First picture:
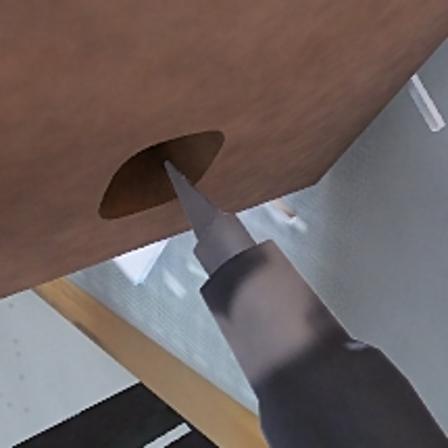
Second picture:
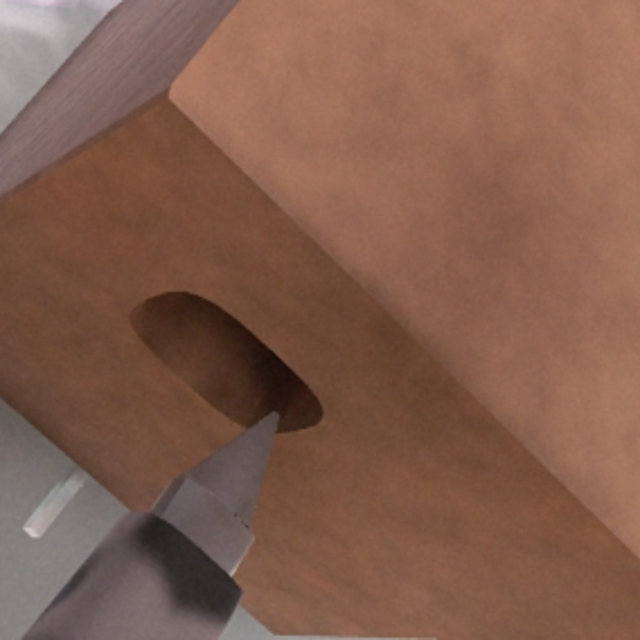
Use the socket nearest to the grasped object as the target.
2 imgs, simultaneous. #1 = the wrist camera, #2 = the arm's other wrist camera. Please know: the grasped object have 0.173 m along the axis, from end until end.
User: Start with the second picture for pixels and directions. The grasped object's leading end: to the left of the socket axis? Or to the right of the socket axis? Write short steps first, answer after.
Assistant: Leading end at [276, 413], socket at [224, 365]
Gap along the axis ≈ 1.1 mm
Pushed straight in, it lands at [282, 404]
Its miss has a component of 69.8 px right
Scale that way ≈ 10.78 px/mm
Offset = 69.8 / 10.78 = 6.5 mm
Answer: right
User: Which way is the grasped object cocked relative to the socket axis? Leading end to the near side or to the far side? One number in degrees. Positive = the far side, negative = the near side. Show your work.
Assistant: Leading end at [276, 413]
20 mm back along its center line: [156, 594]
If it were straight, that would be at [162, 596]
The difference has a component of 1.1 px to the far side
At about 3.42 px/mm, that's 1.1 / 3.42 = 0.3 mm
Its tail end leans asin(0.3 / 20) = 1° that way, so its leading end points to the near side
Answer: -1
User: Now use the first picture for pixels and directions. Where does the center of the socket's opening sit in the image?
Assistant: [162, 176]
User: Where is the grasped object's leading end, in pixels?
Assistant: [165, 162]
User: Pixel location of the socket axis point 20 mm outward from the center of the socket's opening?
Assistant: [242, 297]
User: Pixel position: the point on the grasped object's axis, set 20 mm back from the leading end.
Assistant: [253, 291]
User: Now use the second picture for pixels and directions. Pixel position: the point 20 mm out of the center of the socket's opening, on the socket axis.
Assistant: [106, 542]
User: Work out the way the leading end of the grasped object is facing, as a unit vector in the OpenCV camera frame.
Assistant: [0.52, -0.68, 0.51]
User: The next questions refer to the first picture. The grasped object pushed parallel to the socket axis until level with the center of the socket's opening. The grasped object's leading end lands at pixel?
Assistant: [161, 155]
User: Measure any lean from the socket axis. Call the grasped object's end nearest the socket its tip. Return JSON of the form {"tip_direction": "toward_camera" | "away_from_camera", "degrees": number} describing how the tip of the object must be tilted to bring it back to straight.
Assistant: {"tip_direction": "away_from_camera", "degrees": 2}
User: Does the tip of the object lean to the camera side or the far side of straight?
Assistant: It leans to the camera side, by 2°.
